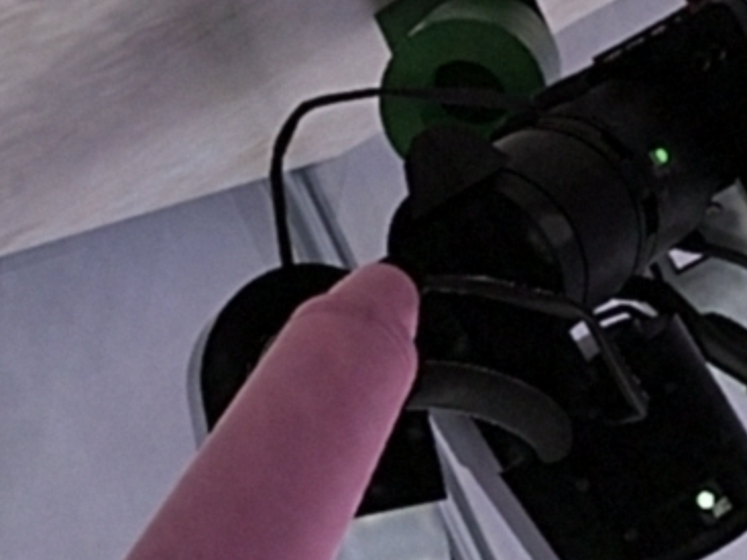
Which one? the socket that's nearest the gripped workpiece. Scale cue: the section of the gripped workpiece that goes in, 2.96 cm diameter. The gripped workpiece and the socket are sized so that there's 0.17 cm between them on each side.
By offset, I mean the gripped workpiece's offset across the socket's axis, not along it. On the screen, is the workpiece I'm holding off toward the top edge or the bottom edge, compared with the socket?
top

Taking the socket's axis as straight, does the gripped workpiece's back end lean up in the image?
No

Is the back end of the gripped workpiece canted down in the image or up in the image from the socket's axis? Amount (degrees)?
8.9 degrees down
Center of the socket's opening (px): (462, 104)
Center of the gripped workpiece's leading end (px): (383, 293)
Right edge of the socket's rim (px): (507, 107)
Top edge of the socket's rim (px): (463, 59)
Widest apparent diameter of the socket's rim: 90 px
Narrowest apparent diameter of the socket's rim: 87 px
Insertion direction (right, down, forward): [0.20, -0.38, 0.90]
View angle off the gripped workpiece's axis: 33.1 degrees
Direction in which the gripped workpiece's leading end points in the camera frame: [0.27, -0.52, 0.82]
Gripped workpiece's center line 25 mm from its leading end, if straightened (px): (360, 333)
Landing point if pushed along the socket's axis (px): (495, 94)
